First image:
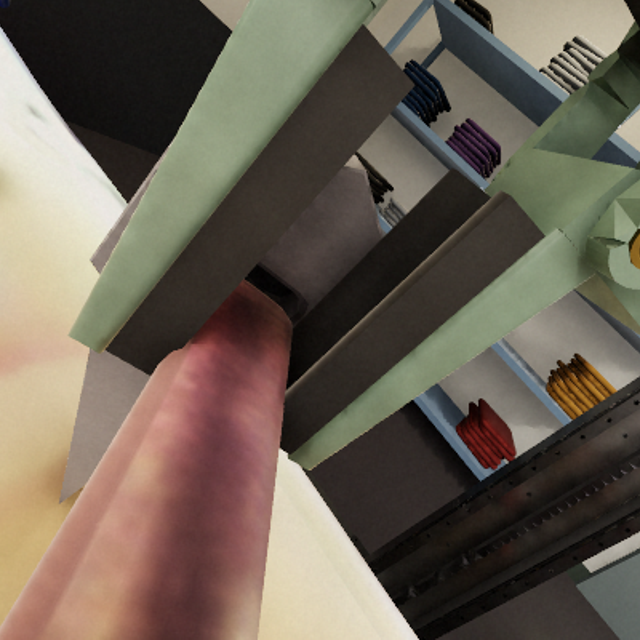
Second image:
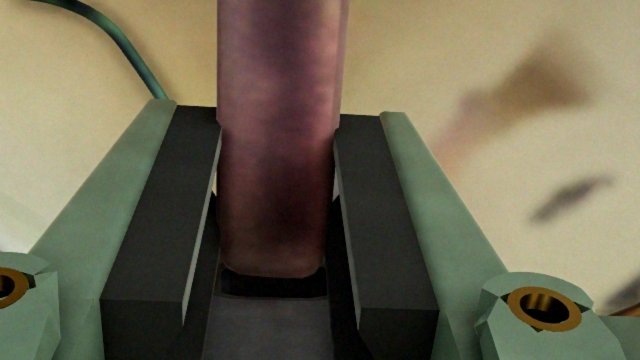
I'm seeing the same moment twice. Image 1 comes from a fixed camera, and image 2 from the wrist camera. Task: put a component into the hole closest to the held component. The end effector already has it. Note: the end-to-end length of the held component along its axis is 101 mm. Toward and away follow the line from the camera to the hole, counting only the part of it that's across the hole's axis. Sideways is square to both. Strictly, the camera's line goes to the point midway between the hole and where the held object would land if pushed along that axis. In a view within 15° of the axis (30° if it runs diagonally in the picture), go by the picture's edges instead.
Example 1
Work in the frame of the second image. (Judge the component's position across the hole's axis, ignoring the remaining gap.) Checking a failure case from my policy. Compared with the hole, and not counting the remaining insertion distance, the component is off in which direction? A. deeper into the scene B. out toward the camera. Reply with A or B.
A
